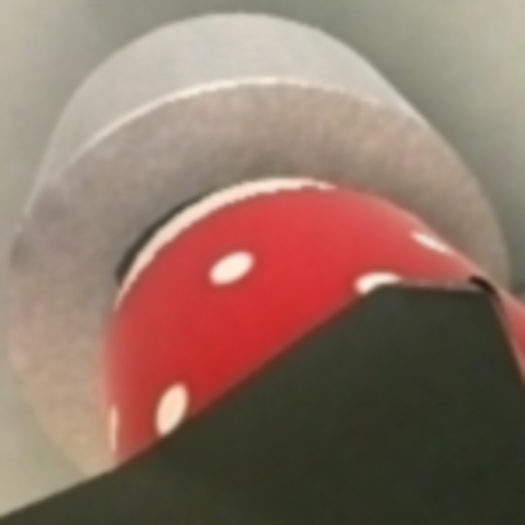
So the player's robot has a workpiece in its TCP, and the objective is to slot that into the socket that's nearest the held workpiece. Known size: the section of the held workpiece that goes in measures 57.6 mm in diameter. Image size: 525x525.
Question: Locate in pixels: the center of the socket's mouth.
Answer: (265, 334)

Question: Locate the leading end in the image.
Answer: (273, 332)

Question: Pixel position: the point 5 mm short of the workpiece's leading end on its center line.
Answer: (281, 346)

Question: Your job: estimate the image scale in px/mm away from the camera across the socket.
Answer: 4.8

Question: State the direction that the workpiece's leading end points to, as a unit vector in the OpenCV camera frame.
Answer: [-0.38, -0.23, 0.90]

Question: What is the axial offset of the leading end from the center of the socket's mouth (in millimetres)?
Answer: 14.0

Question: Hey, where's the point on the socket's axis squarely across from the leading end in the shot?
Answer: (275, 377)

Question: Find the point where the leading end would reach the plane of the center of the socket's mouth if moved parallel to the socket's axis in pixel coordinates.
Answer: (262, 292)

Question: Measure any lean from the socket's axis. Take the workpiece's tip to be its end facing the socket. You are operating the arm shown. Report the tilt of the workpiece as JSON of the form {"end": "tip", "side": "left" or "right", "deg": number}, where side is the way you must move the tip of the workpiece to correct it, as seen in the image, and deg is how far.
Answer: {"end": "tip", "side": "right", "deg": 8}

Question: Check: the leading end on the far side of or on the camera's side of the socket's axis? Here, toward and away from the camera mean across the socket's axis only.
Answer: Camera's side

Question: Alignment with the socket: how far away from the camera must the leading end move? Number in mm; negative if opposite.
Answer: 8.6

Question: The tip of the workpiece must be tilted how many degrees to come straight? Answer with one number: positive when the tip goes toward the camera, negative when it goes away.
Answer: +2°

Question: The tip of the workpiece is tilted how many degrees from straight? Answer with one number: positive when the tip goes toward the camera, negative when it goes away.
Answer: -2°
